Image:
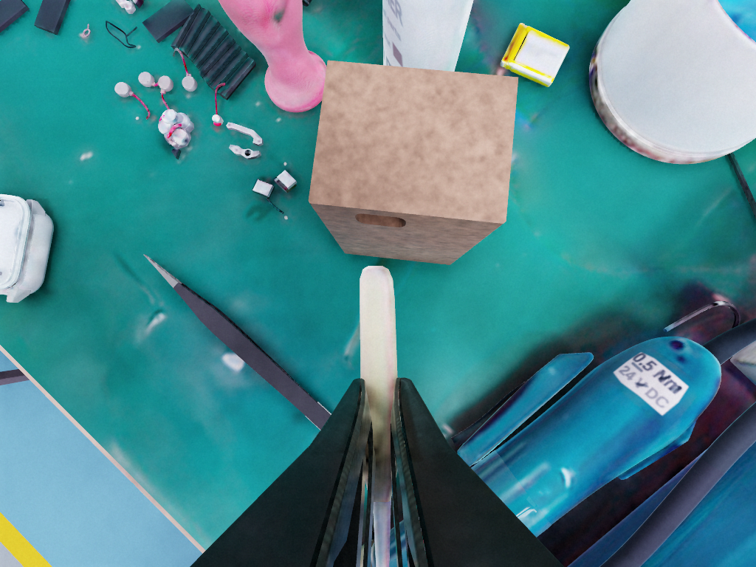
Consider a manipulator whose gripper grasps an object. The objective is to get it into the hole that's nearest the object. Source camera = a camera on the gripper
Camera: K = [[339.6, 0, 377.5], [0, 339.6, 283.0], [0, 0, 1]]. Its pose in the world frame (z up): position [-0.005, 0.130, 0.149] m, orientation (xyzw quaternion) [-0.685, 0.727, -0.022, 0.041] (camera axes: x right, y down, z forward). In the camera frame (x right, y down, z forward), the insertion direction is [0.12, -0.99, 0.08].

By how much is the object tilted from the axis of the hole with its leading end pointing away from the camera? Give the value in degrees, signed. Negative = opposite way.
-1

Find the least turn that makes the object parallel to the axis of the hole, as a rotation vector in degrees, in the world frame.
[0, 1, -8]

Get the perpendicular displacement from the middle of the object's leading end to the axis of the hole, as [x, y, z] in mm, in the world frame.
[0.0, 0.1, 0.4]

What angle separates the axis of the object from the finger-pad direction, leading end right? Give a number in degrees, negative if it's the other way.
1

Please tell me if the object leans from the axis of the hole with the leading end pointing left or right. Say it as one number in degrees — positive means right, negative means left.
-8

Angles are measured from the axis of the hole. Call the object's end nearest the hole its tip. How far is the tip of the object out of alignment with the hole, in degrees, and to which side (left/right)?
8 degrees, left

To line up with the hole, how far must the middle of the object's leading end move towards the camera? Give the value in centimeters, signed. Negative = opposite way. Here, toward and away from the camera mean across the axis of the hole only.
0.04
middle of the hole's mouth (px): [380, 220]
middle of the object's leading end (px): [375, 266]
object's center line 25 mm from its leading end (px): [377, 350]
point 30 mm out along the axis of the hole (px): [368, 320]
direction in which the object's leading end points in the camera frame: [-0.02, -1.00, 0.07]
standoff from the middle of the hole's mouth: 1.37 cm
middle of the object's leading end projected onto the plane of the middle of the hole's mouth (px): [380, 221]
